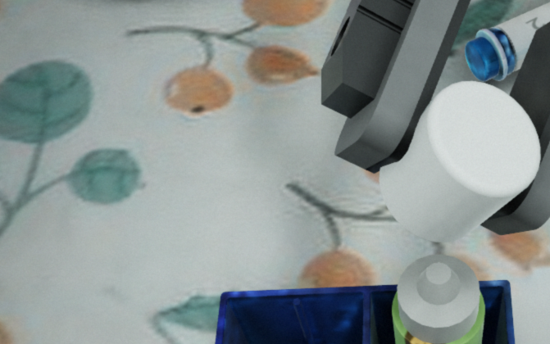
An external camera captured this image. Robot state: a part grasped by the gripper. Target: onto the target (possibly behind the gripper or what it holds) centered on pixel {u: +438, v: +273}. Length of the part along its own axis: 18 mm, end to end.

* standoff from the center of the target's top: 21.4 mm
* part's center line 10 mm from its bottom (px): [461, 161]
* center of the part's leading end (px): [431, 189]
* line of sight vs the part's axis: 37°
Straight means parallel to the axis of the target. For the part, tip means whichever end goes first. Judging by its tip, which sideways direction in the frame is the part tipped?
Left
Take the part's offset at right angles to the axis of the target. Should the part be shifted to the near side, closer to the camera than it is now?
Yes
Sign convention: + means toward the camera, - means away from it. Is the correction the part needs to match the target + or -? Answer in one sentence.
The correction is +.
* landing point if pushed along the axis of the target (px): [432, 257]
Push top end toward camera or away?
away
